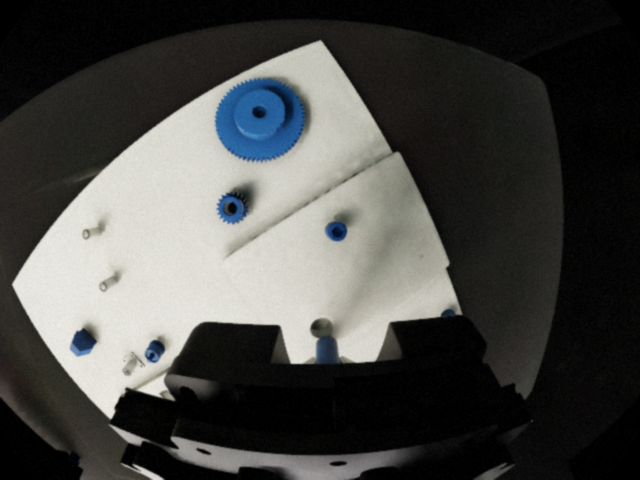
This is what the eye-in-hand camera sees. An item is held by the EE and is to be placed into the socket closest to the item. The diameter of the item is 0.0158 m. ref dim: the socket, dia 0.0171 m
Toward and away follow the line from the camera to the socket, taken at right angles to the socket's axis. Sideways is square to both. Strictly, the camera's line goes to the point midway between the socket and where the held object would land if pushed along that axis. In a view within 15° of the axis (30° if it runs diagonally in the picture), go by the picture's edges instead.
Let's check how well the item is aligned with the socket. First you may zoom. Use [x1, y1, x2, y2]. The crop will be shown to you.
[280, 310, 380, 410]
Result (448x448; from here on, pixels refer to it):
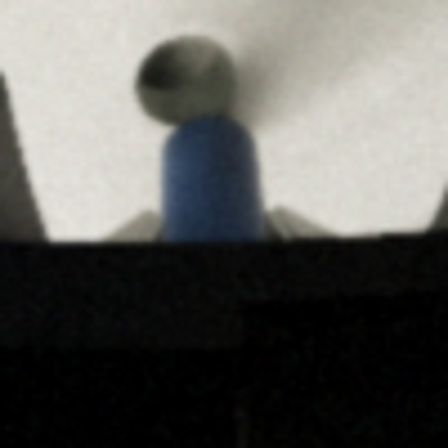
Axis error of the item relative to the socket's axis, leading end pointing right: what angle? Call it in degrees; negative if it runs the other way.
12
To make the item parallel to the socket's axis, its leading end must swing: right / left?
Left
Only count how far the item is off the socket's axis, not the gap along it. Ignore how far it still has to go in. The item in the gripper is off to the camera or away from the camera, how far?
Away from the camera, 9.9 mm.
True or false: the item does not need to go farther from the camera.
True
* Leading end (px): (209, 154)
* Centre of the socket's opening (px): (186, 82)
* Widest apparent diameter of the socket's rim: 104 px
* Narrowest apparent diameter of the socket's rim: 88 px
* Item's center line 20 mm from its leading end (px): (212, 222)
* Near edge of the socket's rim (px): (166, 41)
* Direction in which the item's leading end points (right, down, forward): [0.00, -0.14, 0.99]
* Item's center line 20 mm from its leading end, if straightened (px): (242, 220)
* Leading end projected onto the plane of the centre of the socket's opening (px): (198, 131)
